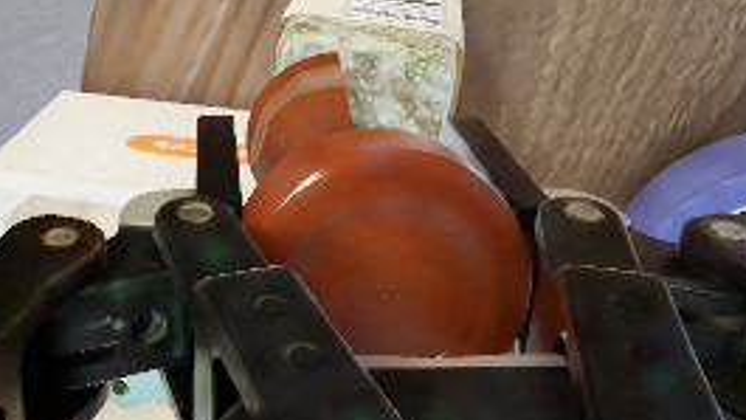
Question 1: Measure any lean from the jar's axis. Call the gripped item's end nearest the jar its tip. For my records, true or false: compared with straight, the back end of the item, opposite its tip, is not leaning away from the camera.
True

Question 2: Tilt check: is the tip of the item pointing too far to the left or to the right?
left

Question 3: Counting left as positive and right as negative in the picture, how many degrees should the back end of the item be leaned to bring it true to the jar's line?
14°

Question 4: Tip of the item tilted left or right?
Left

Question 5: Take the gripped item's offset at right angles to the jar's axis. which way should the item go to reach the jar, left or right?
left

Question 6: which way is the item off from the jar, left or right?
right

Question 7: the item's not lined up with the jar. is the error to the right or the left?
to the right

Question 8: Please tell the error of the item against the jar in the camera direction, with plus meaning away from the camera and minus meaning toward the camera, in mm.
-3.7 mm

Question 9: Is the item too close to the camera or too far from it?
Too close

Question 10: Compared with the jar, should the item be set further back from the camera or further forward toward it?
Further back
